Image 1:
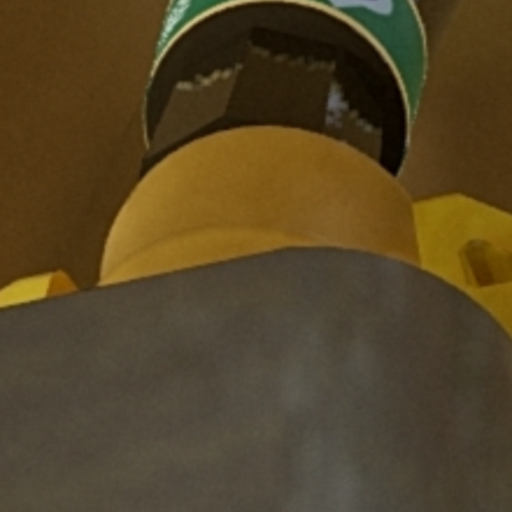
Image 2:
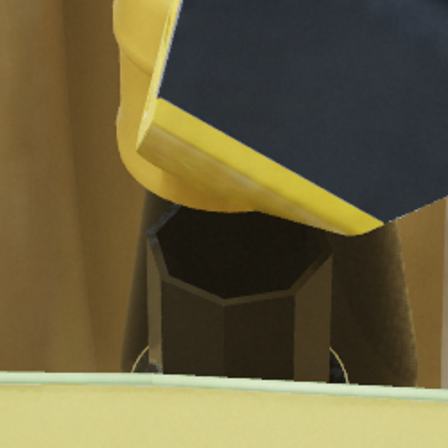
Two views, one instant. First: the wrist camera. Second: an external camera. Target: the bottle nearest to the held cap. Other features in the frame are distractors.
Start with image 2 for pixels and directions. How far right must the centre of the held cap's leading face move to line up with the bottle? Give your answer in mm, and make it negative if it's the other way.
+1.1
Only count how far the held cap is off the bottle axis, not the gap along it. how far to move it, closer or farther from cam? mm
closer, 5.1 mm
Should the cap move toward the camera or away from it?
toward
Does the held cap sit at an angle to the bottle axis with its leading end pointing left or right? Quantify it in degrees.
0.5° left
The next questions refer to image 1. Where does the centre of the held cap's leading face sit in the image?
(272, 281)
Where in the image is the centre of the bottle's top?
(247, 234)
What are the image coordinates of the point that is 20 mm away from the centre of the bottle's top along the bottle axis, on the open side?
(224, 322)
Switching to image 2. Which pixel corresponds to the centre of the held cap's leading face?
(231, 138)
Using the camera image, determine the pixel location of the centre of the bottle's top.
(239, 242)
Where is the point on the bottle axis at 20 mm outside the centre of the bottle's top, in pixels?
(238, 140)
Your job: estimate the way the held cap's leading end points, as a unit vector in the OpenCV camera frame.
[-0.01, 0.76, 0.65]
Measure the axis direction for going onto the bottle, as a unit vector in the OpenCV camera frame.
[0.00, 0.75, 0.66]
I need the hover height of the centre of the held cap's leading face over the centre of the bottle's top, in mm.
16.1
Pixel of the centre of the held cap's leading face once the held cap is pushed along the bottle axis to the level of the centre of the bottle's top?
(232, 219)
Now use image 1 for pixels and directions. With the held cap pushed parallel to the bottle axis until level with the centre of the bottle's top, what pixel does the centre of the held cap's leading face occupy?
(286, 212)
